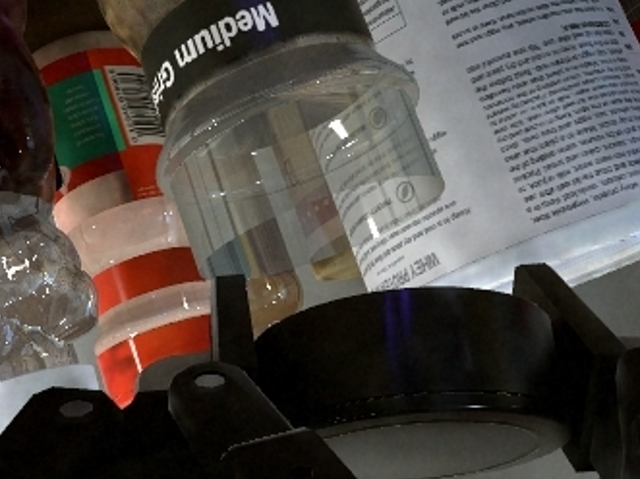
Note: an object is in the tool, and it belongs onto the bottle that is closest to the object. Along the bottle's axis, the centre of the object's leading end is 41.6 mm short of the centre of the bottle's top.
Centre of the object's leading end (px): [396, 346]
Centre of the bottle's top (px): [291, 150]
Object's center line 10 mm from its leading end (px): [403, 401]
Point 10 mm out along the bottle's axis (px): [308, 198]
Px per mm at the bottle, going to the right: 5.3
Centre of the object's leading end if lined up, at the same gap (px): [367, 357]
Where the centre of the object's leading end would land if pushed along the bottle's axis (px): [316, 136]

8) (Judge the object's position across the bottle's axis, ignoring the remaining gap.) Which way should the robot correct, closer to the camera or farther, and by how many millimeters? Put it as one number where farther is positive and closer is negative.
+1.9 mm

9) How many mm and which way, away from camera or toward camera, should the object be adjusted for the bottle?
1.9 mm away from the camera.

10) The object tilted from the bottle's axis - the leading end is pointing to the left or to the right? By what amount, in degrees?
12.7 deg right

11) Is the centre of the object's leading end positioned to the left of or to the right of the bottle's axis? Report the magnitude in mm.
5.4 mm right

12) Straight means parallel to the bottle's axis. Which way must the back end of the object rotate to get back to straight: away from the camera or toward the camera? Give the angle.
Away from the camera, 15.8°

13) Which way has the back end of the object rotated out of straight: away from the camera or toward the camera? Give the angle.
Toward the camera, 15.8°
